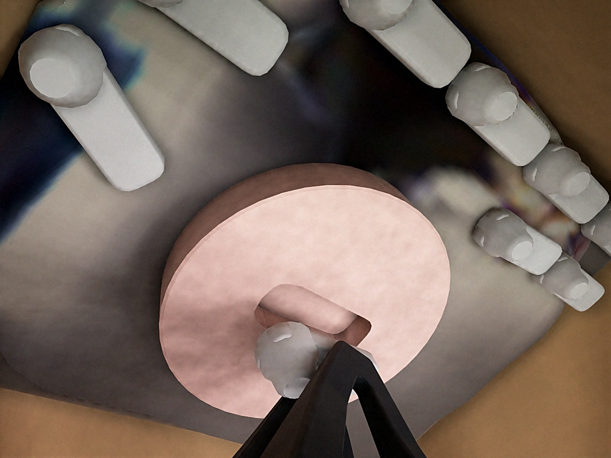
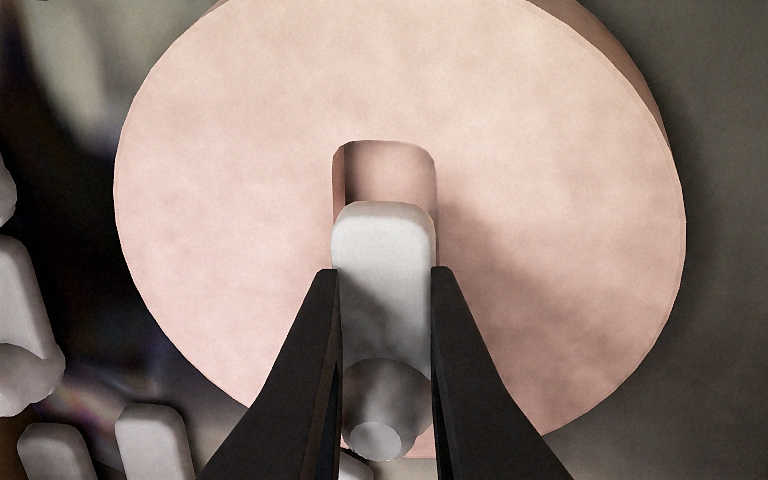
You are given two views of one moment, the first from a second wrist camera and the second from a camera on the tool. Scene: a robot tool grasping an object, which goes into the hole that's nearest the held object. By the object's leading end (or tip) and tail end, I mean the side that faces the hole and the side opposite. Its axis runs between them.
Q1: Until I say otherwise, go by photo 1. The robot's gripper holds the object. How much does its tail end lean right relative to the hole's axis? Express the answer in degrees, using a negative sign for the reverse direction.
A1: 1

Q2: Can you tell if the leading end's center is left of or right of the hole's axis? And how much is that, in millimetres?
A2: Left, 3.9 mm

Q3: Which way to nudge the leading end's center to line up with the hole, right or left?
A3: Right

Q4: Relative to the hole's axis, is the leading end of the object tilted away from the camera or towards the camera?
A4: Towards

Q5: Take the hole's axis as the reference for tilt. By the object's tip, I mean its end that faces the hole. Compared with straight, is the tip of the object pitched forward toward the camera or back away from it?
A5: The tip is pitched forward toward the camera.

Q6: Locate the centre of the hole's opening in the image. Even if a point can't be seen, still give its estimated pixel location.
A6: (315, 321)

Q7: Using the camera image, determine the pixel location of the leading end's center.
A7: (315, 351)

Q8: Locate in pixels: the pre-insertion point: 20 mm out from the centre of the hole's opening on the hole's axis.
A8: (331, 361)

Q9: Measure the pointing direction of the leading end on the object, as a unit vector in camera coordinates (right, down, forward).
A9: [-0.27, -0.51, 0.81]

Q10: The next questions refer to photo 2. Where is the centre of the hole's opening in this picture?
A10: (386, 255)

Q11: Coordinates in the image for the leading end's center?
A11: (390, 311)

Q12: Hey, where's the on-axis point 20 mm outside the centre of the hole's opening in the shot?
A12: (368, 318)

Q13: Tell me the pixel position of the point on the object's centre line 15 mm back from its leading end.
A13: (376, 362)

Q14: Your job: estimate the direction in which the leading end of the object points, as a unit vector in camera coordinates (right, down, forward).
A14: [0.16, -0.50, 0.85]

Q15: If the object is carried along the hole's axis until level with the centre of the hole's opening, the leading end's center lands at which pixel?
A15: (400, 268)

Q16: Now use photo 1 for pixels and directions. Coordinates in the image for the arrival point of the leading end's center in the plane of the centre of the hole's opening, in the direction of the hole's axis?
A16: (305, 324)
